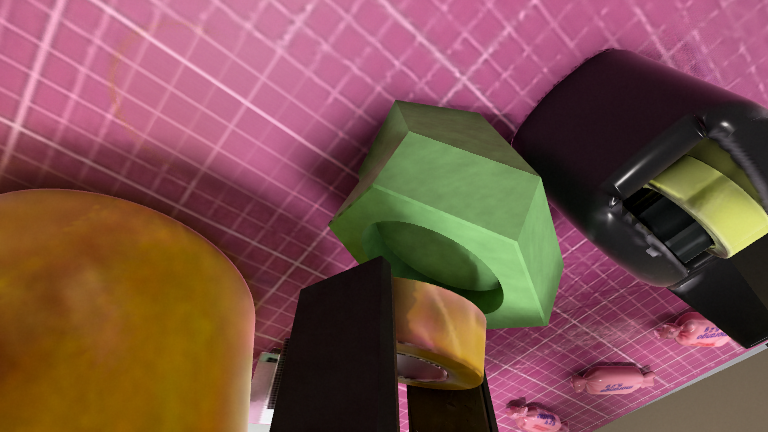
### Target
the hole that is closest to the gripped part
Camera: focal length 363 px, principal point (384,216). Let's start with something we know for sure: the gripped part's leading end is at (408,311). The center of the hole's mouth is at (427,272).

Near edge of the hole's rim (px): (445,236)
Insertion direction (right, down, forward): [0.47, -0.73, 0.50]
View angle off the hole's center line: 64.2°
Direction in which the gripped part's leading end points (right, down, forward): [0.21, -0.80, 0.56]
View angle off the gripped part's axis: 69.5°
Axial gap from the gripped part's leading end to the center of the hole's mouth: 12.2 mm
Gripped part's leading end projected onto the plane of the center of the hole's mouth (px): (425,278)
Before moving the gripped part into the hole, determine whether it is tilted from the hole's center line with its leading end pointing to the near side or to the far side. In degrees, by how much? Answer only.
2.1° to the far side
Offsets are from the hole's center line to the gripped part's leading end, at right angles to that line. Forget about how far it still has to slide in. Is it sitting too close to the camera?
No
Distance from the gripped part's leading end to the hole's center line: 4.5 mm
